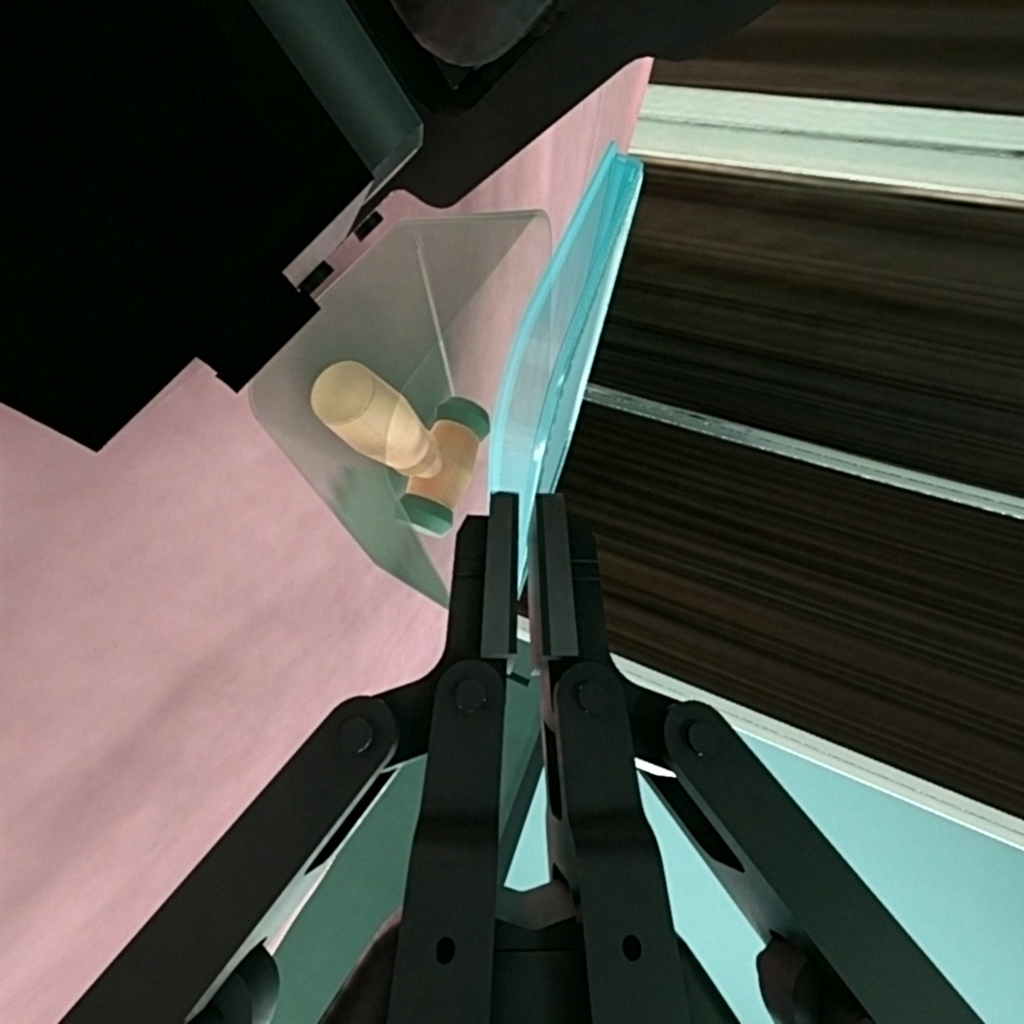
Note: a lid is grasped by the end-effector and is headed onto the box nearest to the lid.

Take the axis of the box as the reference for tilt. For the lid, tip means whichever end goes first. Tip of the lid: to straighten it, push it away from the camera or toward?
Away

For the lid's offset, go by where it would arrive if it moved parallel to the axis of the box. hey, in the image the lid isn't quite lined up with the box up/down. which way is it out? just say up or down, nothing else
up

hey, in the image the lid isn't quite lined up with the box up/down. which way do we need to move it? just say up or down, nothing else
down

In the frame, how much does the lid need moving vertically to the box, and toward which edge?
14 mm, toward the bottom edge
